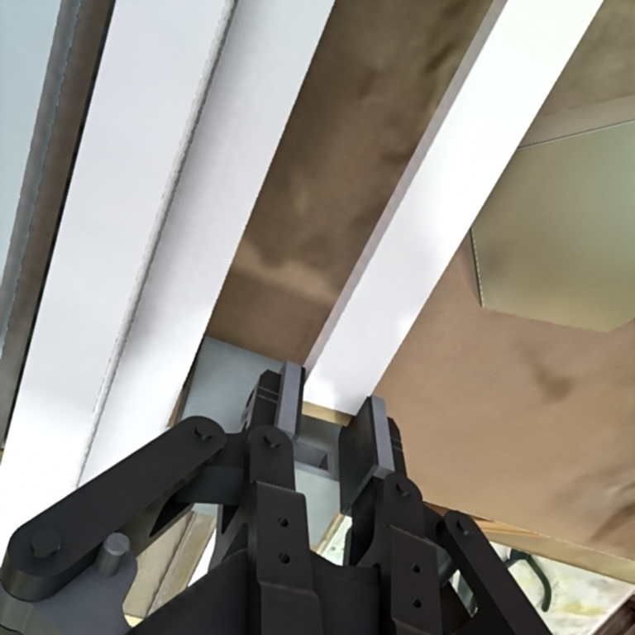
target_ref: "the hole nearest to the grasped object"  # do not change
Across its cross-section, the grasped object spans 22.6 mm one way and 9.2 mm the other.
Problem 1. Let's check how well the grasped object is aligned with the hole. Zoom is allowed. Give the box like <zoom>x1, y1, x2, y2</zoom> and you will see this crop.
<zoom>120, 200, 450, 530</zoom>
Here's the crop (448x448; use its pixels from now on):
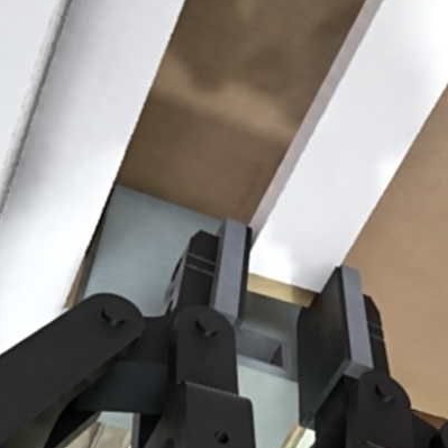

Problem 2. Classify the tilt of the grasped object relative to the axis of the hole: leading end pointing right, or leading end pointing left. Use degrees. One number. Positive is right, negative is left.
-1

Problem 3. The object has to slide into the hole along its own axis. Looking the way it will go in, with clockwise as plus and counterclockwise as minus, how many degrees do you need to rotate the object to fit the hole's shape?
+6°

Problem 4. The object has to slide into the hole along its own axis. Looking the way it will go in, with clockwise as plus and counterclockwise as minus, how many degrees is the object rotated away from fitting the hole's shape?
-6°

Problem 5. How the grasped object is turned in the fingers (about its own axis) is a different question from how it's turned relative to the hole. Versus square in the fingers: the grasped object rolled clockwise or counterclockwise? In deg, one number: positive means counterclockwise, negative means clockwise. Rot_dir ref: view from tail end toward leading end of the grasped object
8

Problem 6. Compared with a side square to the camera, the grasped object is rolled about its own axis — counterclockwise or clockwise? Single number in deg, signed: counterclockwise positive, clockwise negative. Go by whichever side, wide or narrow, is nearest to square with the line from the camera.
25

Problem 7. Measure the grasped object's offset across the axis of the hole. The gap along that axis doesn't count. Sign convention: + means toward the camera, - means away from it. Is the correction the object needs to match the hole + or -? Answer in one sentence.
The correction is +.

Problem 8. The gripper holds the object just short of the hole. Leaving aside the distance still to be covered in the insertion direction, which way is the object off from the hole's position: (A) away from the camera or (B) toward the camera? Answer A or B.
A

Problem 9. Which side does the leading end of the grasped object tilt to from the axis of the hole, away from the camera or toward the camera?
toward

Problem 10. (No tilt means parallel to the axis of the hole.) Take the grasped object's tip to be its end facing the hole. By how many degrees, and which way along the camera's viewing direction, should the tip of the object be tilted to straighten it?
2° away from the camera
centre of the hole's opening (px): (240, 341)
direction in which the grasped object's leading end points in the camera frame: [-0.42, 0.82, 0.39]
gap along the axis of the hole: 16.5 mm
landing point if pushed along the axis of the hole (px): (243, 339)
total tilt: 2 degrees
